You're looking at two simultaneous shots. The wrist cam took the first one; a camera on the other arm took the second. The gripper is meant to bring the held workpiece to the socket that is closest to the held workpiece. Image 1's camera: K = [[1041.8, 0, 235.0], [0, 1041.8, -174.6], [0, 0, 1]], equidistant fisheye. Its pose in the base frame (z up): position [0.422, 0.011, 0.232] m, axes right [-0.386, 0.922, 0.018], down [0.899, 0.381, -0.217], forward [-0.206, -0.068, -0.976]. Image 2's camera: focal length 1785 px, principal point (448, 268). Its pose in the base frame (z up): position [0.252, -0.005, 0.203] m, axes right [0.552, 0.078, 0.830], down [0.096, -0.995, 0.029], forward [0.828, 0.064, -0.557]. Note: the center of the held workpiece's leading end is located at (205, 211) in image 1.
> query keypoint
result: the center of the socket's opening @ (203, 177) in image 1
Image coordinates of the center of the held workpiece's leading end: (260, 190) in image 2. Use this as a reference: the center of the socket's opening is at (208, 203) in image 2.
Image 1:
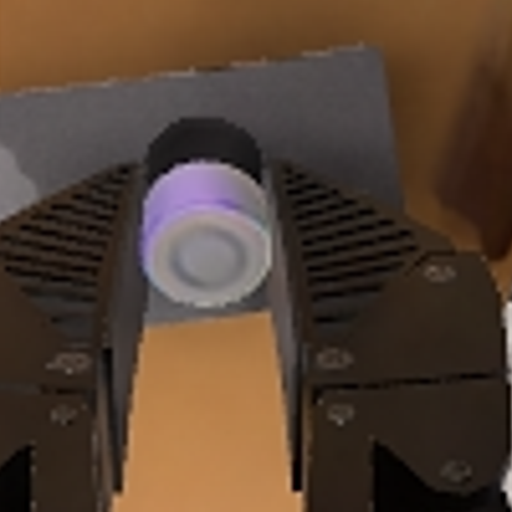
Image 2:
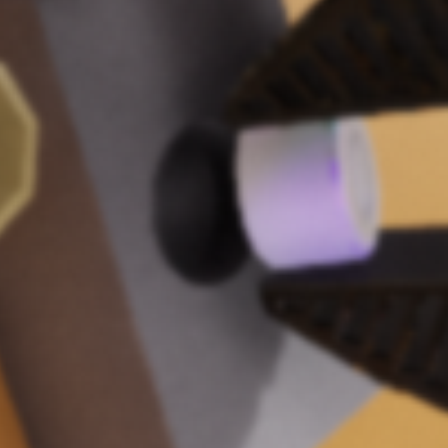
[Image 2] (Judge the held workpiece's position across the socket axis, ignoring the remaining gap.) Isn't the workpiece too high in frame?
Yes
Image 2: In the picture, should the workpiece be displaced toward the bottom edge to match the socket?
Yes
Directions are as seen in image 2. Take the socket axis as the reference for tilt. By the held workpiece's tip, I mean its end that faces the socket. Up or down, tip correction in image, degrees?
Up 7°
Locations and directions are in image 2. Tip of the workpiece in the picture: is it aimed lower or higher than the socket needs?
lower
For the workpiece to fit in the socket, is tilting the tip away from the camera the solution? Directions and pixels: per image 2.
Yes
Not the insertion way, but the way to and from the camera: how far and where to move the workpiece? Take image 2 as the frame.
5.6 mm closer to the camera
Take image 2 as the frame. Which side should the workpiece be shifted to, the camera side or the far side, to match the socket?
The camera side, 5.6 mm.
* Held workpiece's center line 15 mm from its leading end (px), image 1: (206, 256)
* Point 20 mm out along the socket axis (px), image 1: (202, 191)
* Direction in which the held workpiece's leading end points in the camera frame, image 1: [-0.04, -0.18, 0.98]
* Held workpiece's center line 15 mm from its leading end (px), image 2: (360, 178)
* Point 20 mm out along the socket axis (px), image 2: (318, 205)
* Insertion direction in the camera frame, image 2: [-0.83, -0.03, 0.56]
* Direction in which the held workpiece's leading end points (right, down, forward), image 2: [-0.97, 0.11, 0.21]
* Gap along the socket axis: 5.0 mm
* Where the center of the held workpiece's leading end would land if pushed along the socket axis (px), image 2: (234, 190)
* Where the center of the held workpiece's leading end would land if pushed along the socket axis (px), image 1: (205, 208)
